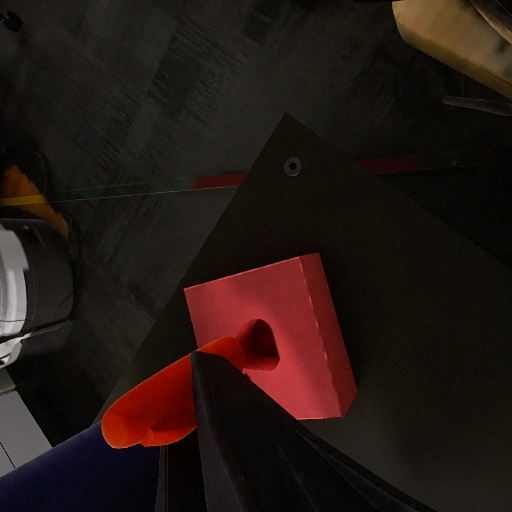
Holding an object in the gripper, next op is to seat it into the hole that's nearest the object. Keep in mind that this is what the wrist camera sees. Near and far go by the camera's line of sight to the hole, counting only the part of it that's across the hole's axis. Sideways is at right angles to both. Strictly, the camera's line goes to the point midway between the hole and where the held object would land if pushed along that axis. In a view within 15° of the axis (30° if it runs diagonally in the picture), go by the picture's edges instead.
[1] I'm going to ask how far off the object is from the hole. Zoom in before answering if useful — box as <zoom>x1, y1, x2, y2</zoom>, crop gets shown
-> <zoom>30, 170, 330, 470</zoom>
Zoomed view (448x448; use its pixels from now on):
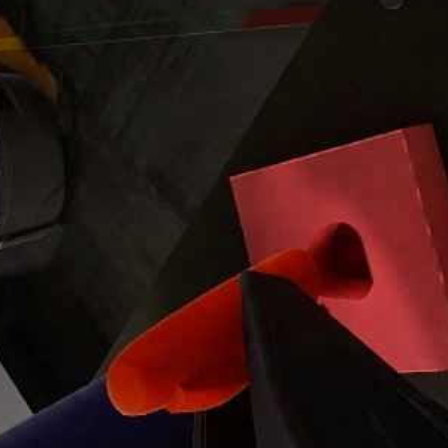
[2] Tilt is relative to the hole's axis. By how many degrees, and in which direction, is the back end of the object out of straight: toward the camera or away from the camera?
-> 5°, away from the camera
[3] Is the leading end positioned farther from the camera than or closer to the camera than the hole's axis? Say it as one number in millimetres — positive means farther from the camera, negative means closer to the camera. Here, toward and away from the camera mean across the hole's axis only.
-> 0
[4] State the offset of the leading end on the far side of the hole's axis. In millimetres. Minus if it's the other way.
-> 0
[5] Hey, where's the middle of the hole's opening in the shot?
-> (336, 262)
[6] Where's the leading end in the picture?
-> (294, 289)
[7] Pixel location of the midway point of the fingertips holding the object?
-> (246, 301)
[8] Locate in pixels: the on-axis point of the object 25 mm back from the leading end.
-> (226, 330)
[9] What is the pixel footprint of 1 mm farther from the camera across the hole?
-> 2.8
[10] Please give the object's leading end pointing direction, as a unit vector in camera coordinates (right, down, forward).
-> [0.53, -0.11, 0.84]
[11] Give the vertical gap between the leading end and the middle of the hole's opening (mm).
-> 23
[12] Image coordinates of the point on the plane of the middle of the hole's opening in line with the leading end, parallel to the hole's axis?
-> (336, 263)
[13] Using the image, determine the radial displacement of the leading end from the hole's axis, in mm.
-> 0
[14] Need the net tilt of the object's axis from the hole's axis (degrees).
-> 5
